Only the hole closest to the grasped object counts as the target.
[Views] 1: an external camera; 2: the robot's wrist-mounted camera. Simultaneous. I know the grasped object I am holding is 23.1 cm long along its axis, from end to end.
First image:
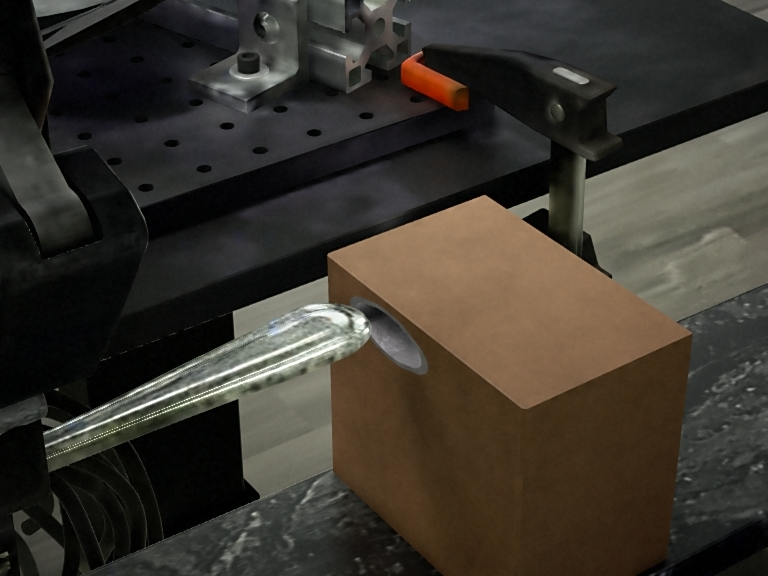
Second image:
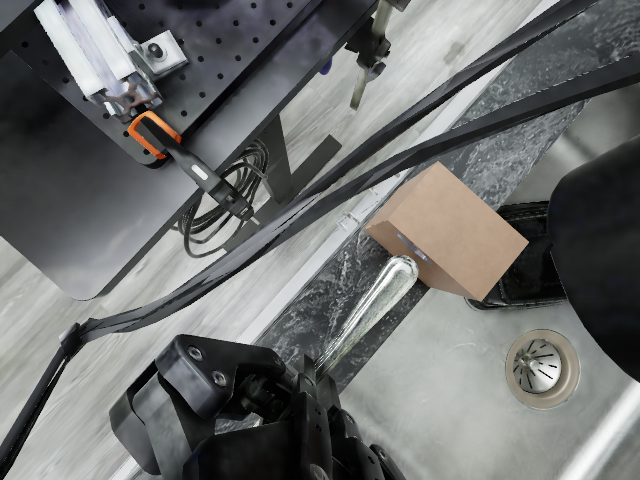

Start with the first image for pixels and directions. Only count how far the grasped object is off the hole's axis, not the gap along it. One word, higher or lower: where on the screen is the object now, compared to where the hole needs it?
higher

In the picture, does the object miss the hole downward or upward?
It misses upward in the picture.

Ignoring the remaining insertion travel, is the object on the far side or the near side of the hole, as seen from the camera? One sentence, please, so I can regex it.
It is on the near side.

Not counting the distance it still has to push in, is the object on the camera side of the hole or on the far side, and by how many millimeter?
On the camera side, 7.5 mm.

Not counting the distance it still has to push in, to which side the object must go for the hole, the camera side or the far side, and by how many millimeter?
To the far side, 7.5 mm.
